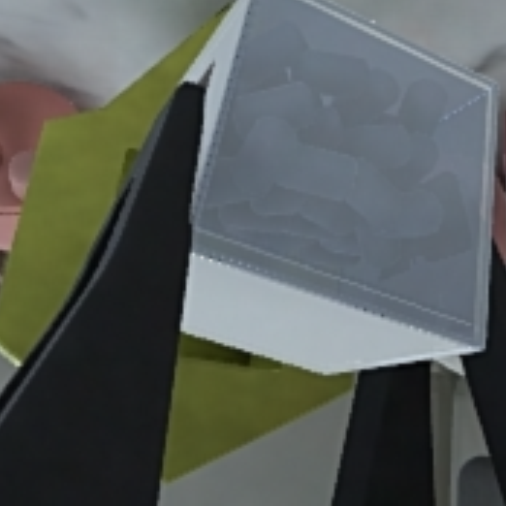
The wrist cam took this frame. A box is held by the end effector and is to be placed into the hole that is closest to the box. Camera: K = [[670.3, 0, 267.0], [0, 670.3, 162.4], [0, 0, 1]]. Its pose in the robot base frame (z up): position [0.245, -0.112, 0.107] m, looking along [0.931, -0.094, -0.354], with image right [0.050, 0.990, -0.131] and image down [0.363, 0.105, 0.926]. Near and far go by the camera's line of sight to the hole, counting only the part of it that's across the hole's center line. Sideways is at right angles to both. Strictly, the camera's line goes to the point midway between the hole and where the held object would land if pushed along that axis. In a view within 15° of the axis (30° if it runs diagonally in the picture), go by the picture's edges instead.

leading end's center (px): (246, 232)
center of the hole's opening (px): (203, 258)
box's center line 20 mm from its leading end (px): (293, 201)
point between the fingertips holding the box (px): (315, 144)
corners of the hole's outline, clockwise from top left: (126, 146), (301, 189), (281, 371), (84, 341)
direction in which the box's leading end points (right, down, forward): [-0.41, 0.34, 0.85]
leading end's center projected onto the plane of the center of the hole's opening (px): (202, 259)
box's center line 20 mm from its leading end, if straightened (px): (285, 207)

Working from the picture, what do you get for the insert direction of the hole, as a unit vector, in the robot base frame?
[0.92, -0.40, 0.00]

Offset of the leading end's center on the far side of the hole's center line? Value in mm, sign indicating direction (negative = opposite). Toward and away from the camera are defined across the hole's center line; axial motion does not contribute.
-0.2

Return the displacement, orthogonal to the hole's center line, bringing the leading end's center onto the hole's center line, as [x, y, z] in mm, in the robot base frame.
[0.1, 0.2, -0.2]

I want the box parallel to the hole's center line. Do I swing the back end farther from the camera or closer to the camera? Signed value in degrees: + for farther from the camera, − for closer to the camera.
-5

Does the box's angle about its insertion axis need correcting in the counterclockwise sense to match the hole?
Yes.

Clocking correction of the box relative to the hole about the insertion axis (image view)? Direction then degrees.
CCW 6 deg

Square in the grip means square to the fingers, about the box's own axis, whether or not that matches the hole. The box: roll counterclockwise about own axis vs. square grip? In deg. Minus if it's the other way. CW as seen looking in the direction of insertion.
-4
